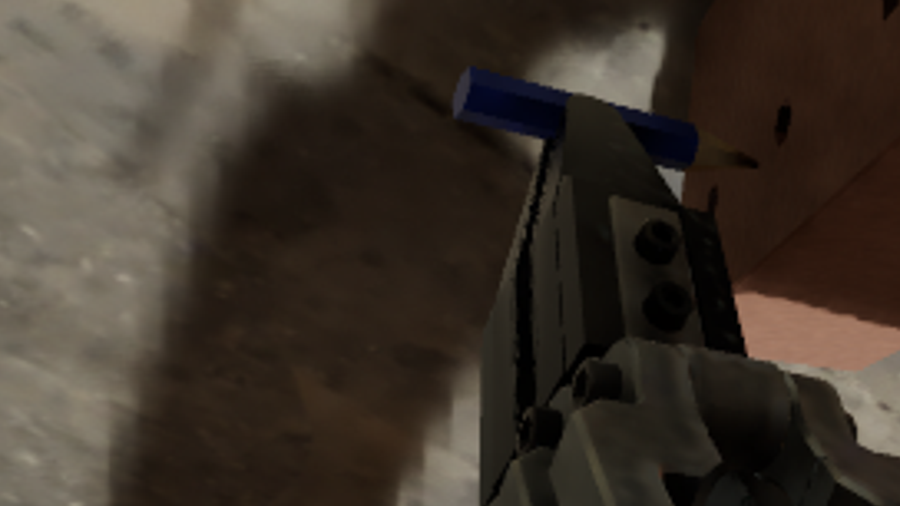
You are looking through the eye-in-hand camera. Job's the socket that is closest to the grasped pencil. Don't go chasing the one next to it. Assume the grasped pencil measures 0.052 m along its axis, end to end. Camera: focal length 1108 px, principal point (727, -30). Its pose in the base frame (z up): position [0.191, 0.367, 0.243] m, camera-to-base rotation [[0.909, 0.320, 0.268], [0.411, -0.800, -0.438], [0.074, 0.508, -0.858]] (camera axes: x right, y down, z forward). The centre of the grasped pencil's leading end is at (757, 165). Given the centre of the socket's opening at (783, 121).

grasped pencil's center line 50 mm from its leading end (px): (474, 95)
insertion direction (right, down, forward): [0.96, 0.20, 0.20]
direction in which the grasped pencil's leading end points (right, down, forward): [0.85, 0.28, 0.43]
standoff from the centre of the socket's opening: 2 mm
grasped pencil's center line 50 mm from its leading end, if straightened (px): (458, 113)
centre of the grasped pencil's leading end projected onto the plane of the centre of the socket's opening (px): (771, 167)
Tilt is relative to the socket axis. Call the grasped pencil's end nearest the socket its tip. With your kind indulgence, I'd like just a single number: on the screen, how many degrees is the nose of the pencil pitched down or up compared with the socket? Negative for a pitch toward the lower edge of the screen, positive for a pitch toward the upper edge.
-4°
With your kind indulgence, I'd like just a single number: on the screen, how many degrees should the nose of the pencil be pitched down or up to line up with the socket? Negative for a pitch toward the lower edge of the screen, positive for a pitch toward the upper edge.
+4°
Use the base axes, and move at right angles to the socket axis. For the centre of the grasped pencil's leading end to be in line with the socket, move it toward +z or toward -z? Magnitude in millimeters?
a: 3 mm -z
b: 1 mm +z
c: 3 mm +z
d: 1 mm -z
a
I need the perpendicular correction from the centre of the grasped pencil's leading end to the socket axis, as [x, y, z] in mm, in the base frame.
[-1.1, 7.8, -2.6]
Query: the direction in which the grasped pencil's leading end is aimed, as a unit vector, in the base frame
[0.98, -0.07, -0.17]
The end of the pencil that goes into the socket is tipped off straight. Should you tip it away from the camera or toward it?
toward
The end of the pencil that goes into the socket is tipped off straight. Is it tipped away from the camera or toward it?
away
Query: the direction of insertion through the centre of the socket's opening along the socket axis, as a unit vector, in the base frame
[0.99, 0.14, 0.00]
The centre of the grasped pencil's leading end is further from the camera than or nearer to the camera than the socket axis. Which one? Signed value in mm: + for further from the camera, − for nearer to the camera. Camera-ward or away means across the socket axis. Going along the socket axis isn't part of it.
3
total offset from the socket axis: 8 mm
